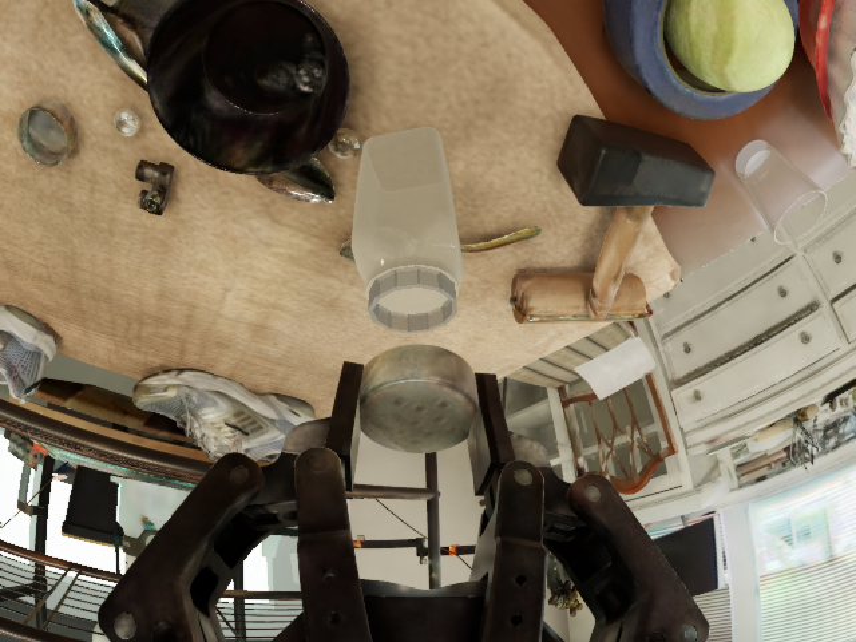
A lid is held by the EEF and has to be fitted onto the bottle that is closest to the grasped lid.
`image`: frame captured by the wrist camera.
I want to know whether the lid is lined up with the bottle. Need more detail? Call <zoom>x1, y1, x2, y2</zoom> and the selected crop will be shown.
<zoom>270, 220, 550, 500</zoom>
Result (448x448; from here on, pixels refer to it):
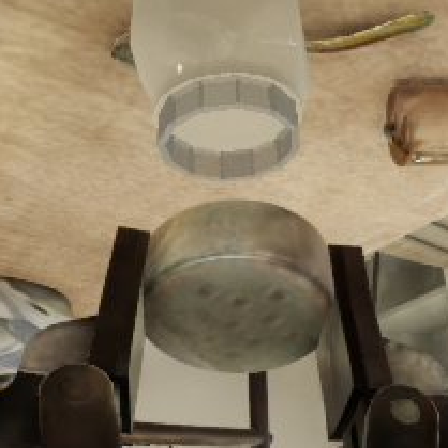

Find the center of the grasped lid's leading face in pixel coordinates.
x=236, y=266

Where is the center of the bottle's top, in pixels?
x=229, y=146

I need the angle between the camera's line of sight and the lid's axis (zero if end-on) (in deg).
46°

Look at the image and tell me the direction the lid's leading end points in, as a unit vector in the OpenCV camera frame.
[-0.02, -0.59, 0.80]

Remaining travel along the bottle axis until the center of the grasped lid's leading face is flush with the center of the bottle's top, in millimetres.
32.2 mm

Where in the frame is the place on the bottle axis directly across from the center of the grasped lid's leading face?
x=236, y=268

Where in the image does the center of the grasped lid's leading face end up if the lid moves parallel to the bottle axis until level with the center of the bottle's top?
x=229, y=143

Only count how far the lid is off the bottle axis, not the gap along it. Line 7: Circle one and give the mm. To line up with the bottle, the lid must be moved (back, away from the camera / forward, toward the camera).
Back, away from the camera, 1.6 mm

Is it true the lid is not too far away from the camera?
Yes

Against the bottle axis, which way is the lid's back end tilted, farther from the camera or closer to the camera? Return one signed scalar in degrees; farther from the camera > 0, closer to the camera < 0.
-22

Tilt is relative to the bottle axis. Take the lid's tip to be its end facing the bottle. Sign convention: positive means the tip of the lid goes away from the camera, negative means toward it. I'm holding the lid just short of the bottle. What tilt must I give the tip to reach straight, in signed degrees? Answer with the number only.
-22

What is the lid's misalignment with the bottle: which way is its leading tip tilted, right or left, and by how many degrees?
Right, 3 degrees
